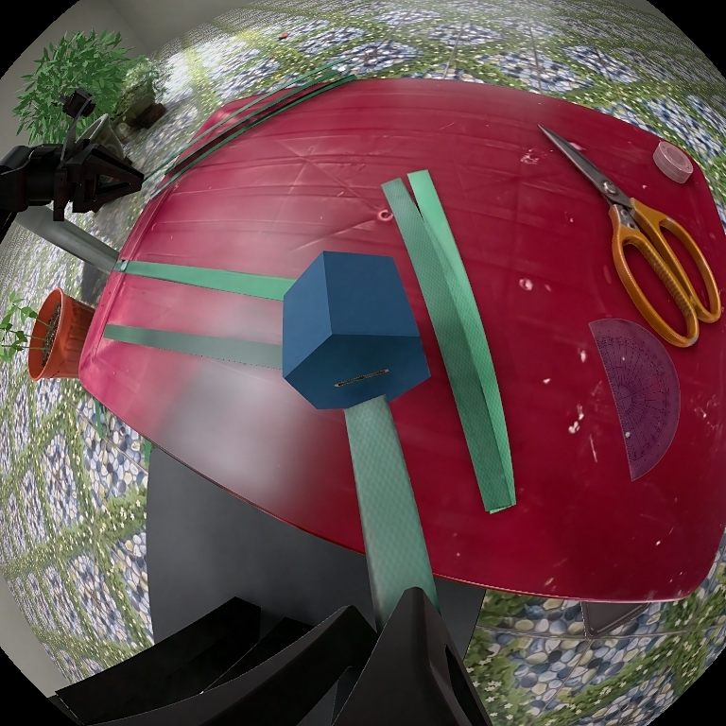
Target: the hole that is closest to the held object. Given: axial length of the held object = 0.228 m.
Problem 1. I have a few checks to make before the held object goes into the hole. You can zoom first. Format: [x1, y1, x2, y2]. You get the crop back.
[180, 300, 450, 570]
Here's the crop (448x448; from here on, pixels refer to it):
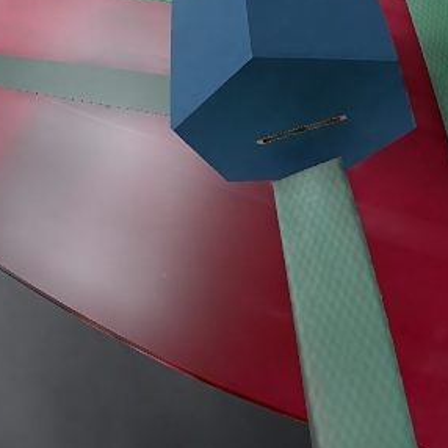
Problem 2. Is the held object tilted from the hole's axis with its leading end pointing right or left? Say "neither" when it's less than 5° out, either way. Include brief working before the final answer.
Leading end at (306, 168)
50 mm back along its center line: (344, 394)
If it were straight, that would be at (347, 405)
The difference has a component of 1.4 px left
At about 5.87 px/mm, that's 1.4 / 5.87 = 0.2 mm
Its tail end leans asin(0.2 / 50) = 0° that way
Answer: neither
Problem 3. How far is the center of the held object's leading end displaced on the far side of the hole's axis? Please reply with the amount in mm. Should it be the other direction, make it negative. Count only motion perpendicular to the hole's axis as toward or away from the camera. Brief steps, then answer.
Leading end at (306, 168), hole at (300, 129)
Gap along the axis ≈ 5.8 mm
Pushed straight in, it lands at (302, 145)
Its miss has a component of 15.8 px away from the camera
Scale that way ≈ 2.37 px/mm
Offset = 15.8 / 2.37 = 6.7 mm
Answer: +6.7
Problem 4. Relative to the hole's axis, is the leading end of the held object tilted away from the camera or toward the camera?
away
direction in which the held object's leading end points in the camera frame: [-0.12, -0.65, 0.75]
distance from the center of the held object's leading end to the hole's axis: 6.7 mm
